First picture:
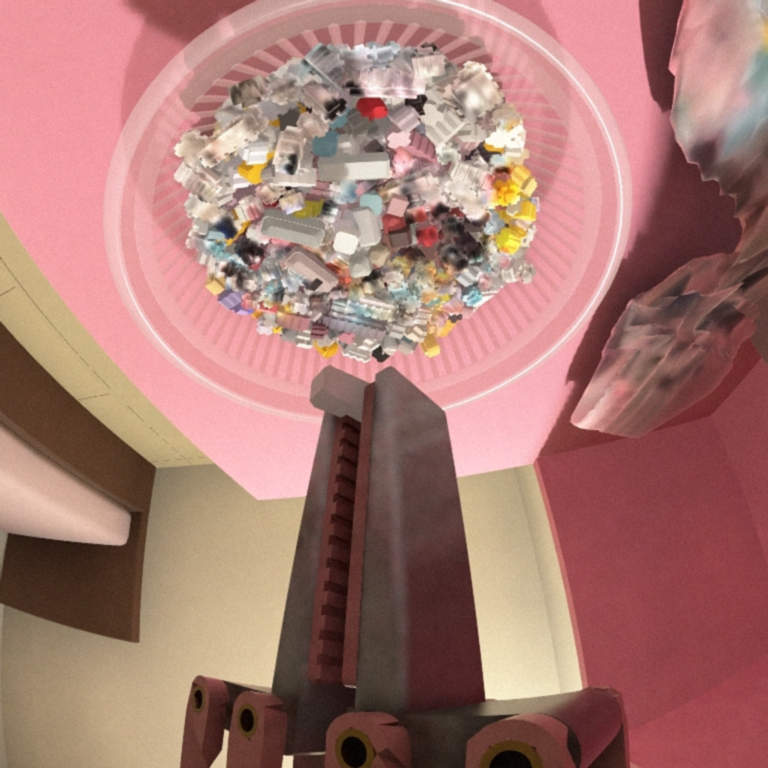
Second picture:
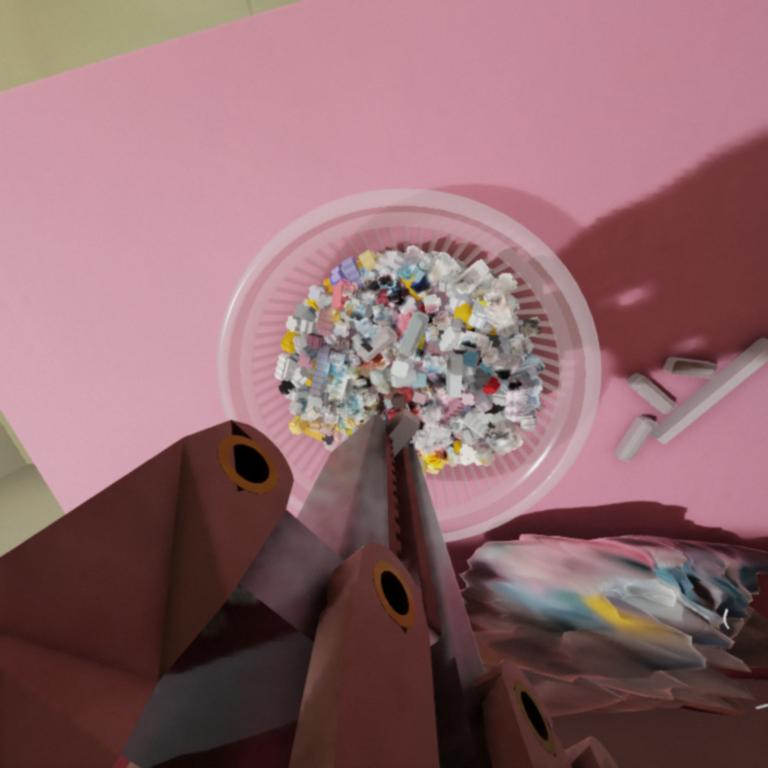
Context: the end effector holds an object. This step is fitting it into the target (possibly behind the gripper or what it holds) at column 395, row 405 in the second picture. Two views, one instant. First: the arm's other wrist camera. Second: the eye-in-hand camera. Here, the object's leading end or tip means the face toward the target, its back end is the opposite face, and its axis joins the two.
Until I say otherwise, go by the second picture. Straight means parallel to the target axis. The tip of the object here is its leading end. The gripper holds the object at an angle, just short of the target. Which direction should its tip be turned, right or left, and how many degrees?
Right, 2 degrees
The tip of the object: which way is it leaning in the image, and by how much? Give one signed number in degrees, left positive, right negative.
2°
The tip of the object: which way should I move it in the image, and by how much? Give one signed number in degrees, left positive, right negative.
-2°
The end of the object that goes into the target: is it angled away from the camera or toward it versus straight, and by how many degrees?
Away from the camera, 4°
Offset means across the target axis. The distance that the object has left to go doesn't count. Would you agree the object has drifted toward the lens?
Yes
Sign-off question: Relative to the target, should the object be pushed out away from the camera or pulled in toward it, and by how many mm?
Out away from the camera, 8.1 mm
